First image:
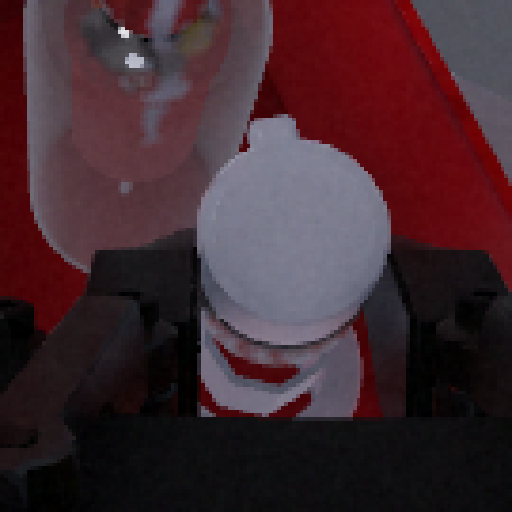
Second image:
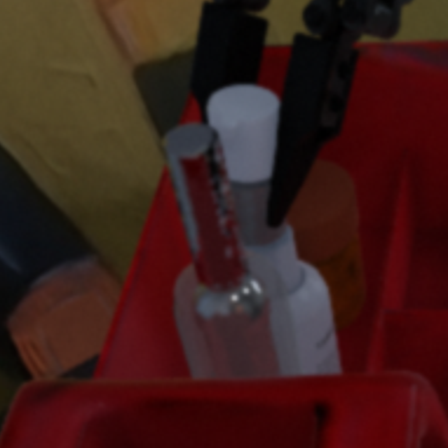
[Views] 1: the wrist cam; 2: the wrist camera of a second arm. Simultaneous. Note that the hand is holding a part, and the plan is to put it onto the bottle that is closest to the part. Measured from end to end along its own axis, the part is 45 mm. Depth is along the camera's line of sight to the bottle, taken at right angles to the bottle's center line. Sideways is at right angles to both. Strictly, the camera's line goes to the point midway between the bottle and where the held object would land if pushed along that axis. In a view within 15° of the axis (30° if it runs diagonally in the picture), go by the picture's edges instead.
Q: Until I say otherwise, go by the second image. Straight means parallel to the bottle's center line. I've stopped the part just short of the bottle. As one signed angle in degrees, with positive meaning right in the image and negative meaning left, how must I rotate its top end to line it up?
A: -7.7°
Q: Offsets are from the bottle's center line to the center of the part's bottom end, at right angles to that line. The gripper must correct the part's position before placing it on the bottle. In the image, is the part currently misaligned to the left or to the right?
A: To the left
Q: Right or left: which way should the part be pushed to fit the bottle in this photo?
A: It should be pushed to the right.
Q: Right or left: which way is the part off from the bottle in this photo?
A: It's off to the left.
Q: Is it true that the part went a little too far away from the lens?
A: No
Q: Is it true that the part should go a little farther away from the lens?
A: Yes
